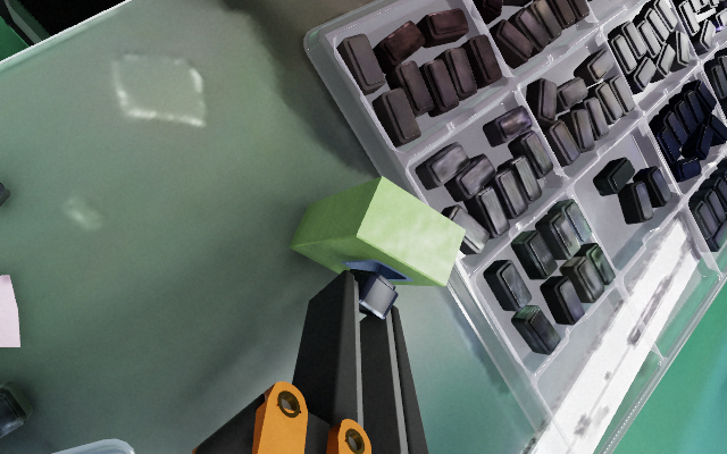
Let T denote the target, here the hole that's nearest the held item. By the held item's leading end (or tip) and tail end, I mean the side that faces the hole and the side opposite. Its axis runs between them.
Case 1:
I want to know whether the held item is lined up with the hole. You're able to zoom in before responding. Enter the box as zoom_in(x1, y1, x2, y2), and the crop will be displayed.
zoom_in(310, 230, 440, 360)
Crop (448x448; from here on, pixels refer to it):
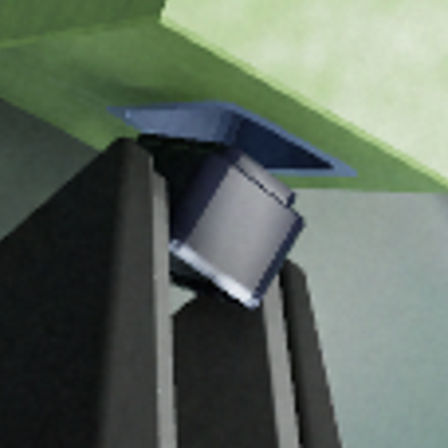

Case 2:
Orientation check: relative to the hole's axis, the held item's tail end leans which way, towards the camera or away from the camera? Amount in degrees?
0°

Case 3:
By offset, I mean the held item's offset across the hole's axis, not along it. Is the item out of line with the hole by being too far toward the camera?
Yes

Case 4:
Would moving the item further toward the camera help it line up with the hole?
No

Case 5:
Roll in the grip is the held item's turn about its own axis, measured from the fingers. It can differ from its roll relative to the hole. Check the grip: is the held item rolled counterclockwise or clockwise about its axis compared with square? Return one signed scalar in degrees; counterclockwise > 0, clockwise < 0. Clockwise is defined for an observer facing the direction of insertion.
+1

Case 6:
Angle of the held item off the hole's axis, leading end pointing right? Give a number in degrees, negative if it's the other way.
+9

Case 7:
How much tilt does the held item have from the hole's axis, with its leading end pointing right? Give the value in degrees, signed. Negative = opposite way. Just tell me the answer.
+9
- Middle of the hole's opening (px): x=224, y=140
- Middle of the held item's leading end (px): x=216, y=162
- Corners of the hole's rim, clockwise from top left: x=117, y=112, x=229, y=106, x=343, y=170, x=220, y=168
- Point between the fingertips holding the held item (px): x=151, y=279
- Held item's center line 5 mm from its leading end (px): x=193, y=199
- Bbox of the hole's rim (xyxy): [117, 106, 343, 170]
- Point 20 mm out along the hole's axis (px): x=158, y=299
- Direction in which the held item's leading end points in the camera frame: [0.51, -0.81, 0.28]
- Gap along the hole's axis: 0.41 cm
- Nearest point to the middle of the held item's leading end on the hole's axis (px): x=211, y=171
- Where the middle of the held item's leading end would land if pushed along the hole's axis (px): x=229, y=129
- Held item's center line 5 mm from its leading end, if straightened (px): x=199, y=202
